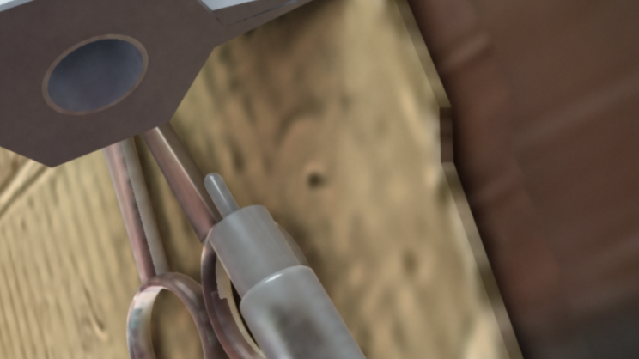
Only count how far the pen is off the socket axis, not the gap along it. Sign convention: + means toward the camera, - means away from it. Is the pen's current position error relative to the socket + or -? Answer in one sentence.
The error is -.

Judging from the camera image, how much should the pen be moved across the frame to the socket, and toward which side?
6.8 mm toward the left

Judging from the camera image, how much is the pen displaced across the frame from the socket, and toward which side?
6.8 mm toward the right
